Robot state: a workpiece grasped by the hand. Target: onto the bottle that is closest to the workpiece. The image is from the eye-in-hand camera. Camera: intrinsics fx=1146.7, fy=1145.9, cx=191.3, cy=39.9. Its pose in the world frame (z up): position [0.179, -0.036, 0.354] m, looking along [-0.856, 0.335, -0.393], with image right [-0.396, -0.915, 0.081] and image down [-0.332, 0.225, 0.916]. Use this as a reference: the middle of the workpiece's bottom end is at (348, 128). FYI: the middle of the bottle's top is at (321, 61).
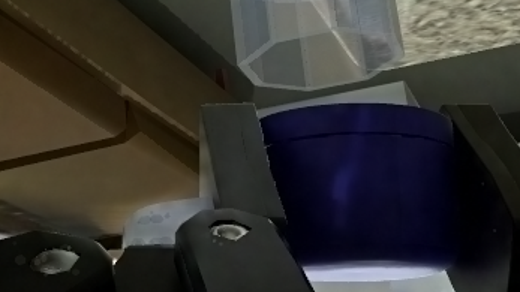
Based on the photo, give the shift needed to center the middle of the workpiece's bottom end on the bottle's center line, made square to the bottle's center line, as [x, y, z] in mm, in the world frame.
[7.8, 0.6, 0.0]
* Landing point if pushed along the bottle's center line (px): (341, 76)

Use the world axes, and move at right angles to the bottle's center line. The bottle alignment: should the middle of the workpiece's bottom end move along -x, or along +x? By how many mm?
+x, 7.8 mm
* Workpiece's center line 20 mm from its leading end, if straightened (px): (368, 266)

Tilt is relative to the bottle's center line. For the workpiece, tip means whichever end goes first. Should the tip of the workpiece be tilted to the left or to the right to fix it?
The tip should be tilted to the left.

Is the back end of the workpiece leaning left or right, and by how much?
Left, 5.4°
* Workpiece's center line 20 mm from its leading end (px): (355, 268)

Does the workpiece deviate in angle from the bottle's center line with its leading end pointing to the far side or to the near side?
Near side

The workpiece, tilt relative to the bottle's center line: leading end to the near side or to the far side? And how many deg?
Near side, 4.5 deg
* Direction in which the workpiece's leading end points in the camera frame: [0.00, -0.95, 0.31]

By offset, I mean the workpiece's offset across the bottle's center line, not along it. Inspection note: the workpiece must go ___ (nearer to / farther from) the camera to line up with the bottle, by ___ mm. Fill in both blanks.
Nearer to, 7.4 mm

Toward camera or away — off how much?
7.4 mm away from the camera.

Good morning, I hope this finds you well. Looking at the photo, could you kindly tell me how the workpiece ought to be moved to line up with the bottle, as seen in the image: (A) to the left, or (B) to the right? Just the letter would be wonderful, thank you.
A

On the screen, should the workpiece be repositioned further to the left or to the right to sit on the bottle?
It should be repositioned further to the left.

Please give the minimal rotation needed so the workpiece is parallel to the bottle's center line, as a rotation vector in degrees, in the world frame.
[6, 3, 0]
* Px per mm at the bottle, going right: 7.1
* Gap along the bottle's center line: 7.9 mm
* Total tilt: 7.0 deg
